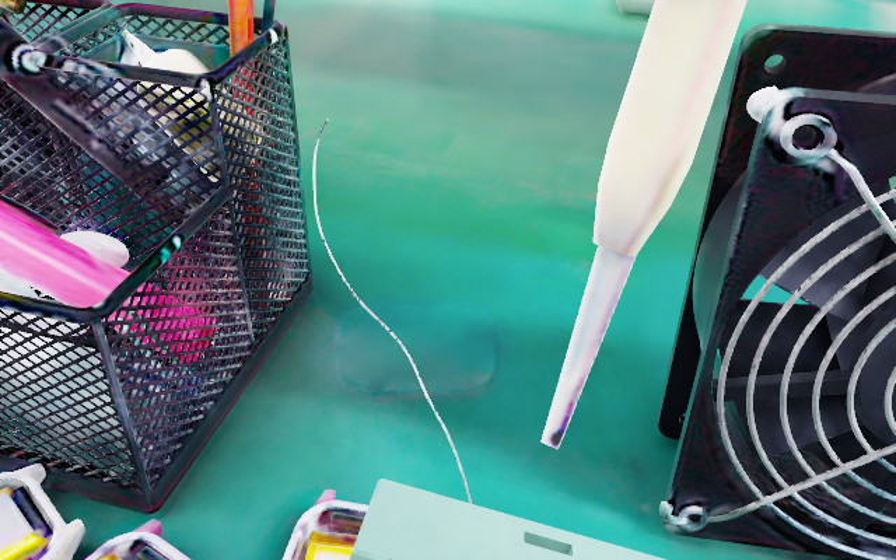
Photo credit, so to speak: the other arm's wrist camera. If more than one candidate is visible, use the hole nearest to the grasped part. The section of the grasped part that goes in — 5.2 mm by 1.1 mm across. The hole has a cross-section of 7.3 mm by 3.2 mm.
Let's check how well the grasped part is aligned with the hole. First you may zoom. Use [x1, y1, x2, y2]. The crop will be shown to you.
[370, 180, 750, 560]
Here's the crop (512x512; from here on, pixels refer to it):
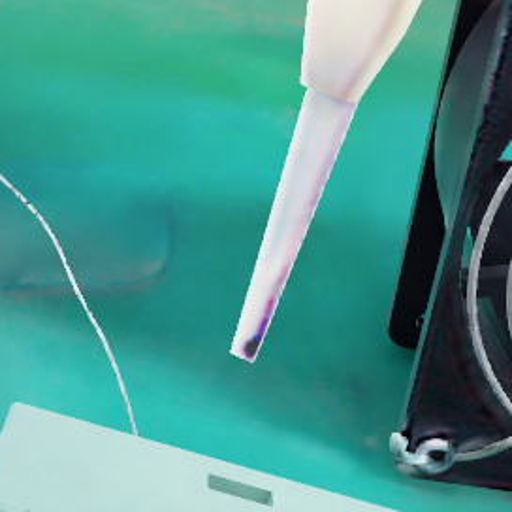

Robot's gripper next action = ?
Twist the grasped part 16 deg counterclockwise, as seen from its tail end. Shift the grasped part 0.41 cm right and 0.39 cm to the near side. Then guide it straight in.
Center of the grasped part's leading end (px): [242, 356]
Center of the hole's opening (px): [240, 490]
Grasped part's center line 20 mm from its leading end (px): [299, 188]
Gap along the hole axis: 1.29 cm
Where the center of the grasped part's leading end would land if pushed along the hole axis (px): [209, 460]
